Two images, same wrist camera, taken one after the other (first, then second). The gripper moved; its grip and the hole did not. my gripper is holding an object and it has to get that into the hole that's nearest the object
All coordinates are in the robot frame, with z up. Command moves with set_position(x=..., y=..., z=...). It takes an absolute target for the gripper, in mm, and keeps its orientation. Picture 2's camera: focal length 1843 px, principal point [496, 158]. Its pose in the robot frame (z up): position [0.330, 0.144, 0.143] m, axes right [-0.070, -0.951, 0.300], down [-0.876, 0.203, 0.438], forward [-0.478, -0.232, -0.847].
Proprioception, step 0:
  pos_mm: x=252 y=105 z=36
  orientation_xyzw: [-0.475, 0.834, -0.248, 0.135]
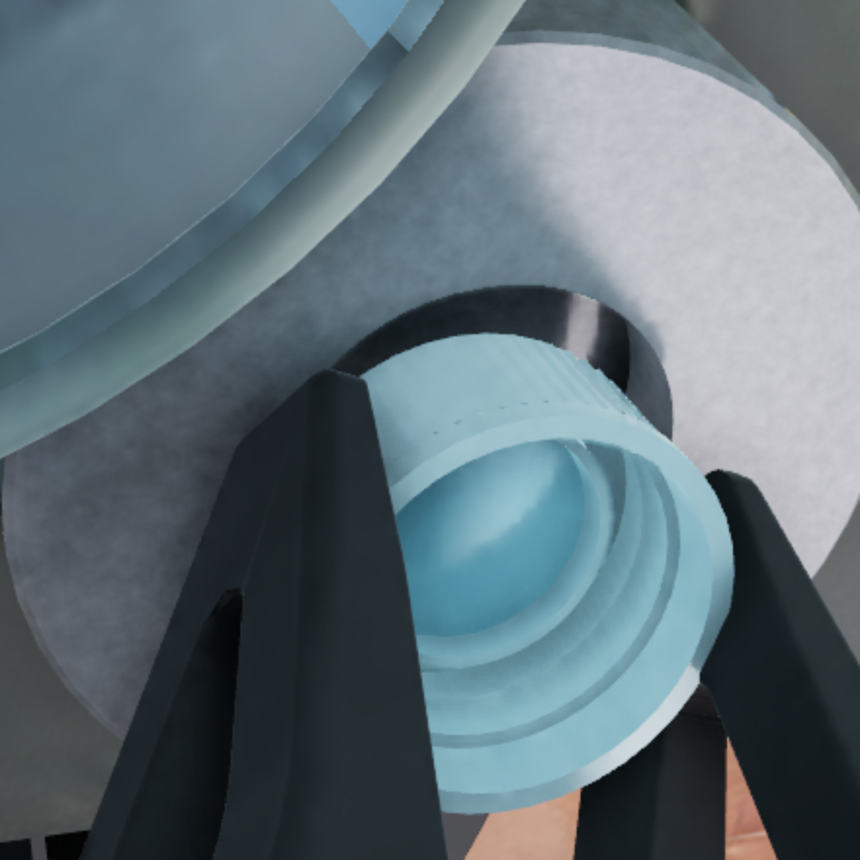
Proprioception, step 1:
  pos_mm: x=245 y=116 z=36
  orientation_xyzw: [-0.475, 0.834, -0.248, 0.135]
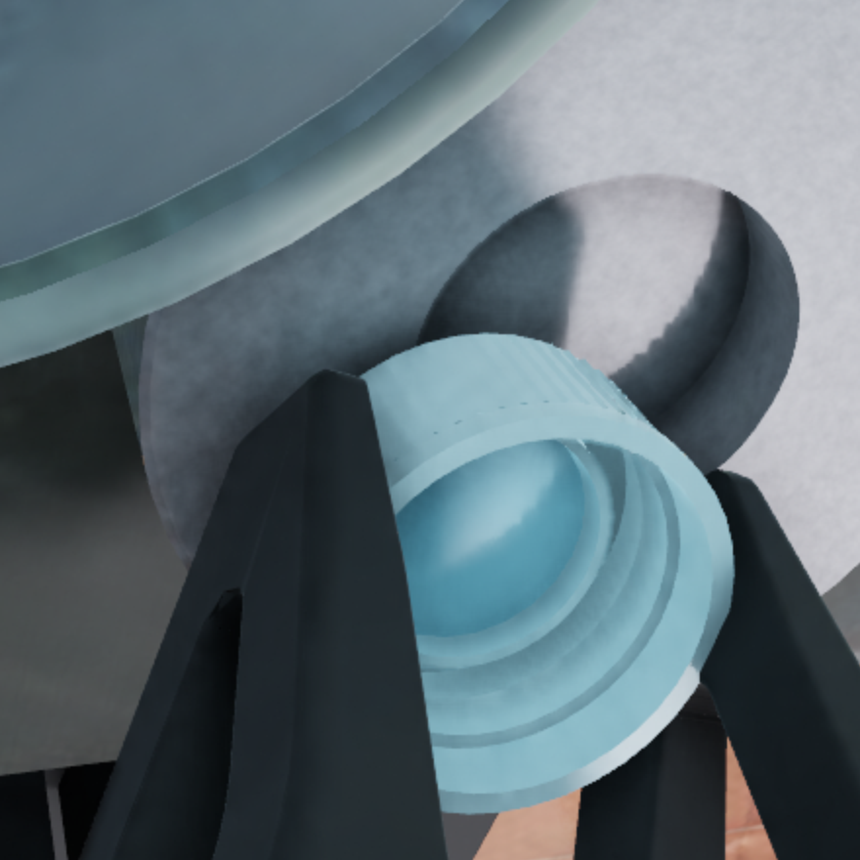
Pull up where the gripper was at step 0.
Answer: x=252 y=105 z=36
